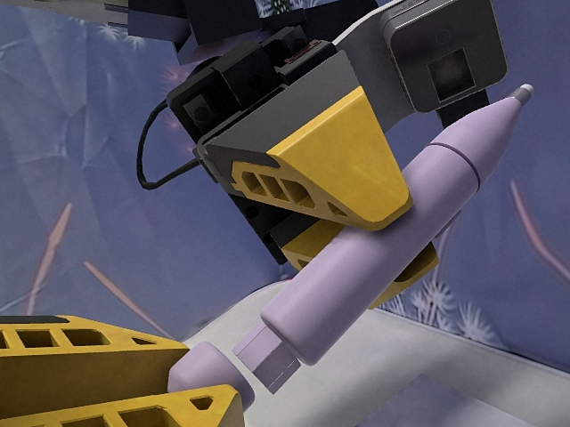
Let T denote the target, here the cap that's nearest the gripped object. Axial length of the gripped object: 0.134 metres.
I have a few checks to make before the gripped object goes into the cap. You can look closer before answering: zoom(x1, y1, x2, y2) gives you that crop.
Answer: zoom(180, 167, 440, 427)
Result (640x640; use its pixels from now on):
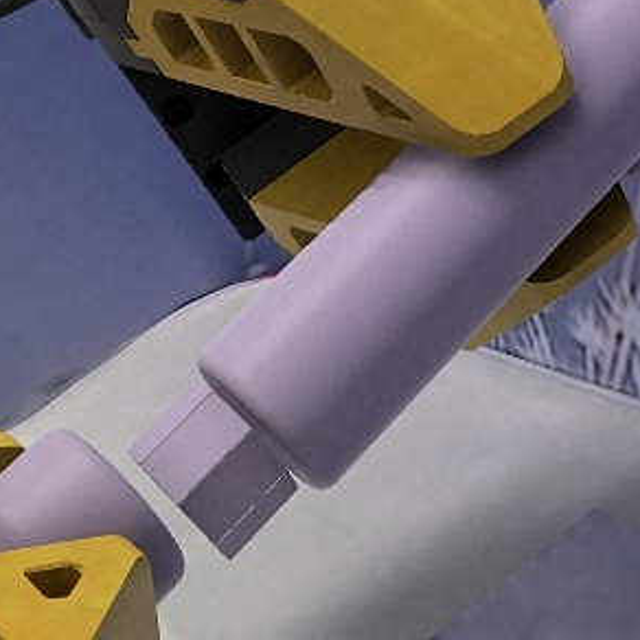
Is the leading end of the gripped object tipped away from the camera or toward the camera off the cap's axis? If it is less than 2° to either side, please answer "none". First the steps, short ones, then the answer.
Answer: Leading end at [177, 506]
50 mm back along its center line: [467, 207]
If it were straight, that would be at [452, 226]
The difference has a component of 28.9 px toward the camera
At about 3.64 px/mm, that's 28.9 / 3.64 = 7.9 mm
Its back end leans asin(7.9 / 50) = 9° that way, so its leading end points away from the camera
Answer: away
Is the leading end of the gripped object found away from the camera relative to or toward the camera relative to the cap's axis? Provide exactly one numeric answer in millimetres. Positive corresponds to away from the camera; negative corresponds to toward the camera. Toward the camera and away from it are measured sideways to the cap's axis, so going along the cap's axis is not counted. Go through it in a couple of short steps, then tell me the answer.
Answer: Leading end at [177, 506], cap at [122, 495]
Gap along the axis ≈ 4.3 mm
Pushed straight in, it lands at [149, 534]
Its miss has a component of 6.1 px away from the camera
Scale that way ≈ 1.27 px/mm
Offset = 6.1 / 1.27 = 4.8 mm
Answer: 4.8
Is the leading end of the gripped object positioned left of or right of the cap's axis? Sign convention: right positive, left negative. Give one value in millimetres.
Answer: 5.1
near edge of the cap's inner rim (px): [130, 485]
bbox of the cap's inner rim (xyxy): [66, 432, 181, 558]
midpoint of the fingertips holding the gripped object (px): [568, 189]
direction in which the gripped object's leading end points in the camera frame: [-0.70, 0.66, -0.26]
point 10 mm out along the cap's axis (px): [187, 431]
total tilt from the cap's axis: 9°
